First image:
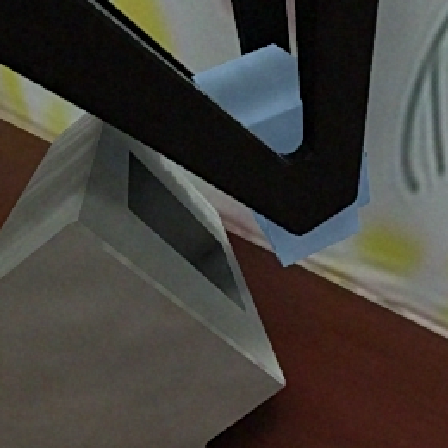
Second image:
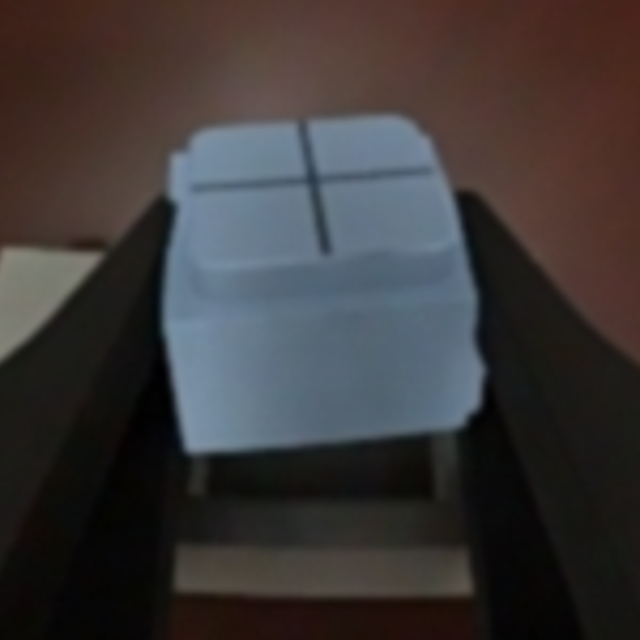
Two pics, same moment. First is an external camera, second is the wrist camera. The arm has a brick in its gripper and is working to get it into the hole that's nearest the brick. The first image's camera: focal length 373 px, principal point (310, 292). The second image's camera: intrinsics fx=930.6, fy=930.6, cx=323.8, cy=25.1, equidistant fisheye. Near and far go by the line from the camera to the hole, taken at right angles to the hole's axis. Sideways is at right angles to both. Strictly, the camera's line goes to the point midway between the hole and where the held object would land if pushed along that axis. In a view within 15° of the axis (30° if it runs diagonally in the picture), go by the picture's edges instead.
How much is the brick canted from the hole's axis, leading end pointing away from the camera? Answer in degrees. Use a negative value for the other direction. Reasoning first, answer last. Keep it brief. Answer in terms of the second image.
Leading end at (317, 345)
20 mm back along its center line: (313, 211)
If it were straight, that would be at (315, 244)
The difference has a component of 37.5 px away from the camera
At about 7.33 px/mm, that's 37.5 / 7.33 = 5.1 mm
Its back end leans asin(5.1 / 20) = 15° that way, so its leading end points toward the camera
So: -15

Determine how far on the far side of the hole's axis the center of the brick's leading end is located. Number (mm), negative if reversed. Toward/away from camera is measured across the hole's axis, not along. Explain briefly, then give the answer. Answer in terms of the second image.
The second image: leading end at (317, 345), hole at (320, 390)
The first image: leading end at (238, 174), hole at (187, 230)
Let g be the gap along the axis, d the offset away from the second image's camera, and s the offset to the right in the second image
s ≈ -0.2 mm
In the second image it looks 5.5 mm out along the axis: 0.48 g + 0.88 d = 5.5
In the first image it looks 16.0 mm out along the axis: 0.97 g + 0.1 d - 0.21 s = 16.0
Solving: g = 16.7 mm, d = -2.9 mm
So: -2.9

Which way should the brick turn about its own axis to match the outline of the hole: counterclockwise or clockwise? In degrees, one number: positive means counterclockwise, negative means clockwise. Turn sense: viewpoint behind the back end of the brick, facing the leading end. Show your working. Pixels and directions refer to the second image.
Across its leading end, its midline runs from (184, 355) to (447, 331)
Matched to the hole, that would run from (186, 343) to (450, 343)
So it's rolled about 8° counterclockwise
So: -8

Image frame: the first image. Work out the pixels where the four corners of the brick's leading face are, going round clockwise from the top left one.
(190, 75), (229, 132), (284, 269), (243, 198)

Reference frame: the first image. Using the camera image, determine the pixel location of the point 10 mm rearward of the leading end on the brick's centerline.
(280, 155)

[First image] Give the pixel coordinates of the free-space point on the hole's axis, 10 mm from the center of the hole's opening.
(222, 203)

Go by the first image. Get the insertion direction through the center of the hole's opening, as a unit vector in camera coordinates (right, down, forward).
[-0.80, 0.59, 0.08]

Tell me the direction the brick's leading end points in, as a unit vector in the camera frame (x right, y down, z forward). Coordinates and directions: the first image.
[-0.89, 0.44, -0.11]

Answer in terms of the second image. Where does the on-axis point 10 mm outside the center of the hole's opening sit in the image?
(319, 353)

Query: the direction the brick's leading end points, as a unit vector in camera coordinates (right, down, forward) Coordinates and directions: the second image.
[0.02, 0.91, 0.40]

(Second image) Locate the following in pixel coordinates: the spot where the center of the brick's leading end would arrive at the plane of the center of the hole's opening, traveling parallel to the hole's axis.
(319, 409)

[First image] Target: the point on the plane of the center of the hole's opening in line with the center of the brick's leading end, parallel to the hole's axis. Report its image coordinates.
(178, 221)

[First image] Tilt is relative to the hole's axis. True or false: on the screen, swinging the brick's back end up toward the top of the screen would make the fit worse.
False

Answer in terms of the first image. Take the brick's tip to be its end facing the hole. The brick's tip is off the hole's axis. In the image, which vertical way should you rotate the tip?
Down
